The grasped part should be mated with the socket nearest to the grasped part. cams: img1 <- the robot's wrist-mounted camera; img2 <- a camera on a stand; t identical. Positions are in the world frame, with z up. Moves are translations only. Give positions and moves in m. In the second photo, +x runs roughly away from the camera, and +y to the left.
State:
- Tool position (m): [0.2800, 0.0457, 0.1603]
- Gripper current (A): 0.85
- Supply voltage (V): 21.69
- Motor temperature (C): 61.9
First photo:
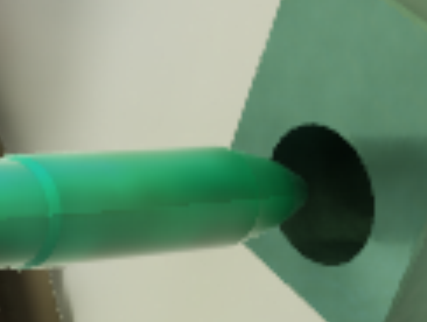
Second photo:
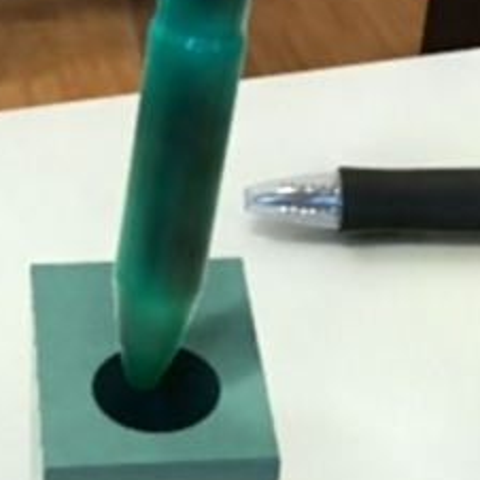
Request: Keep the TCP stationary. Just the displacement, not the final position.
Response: [0.0000, 0.0000, 0.0000]
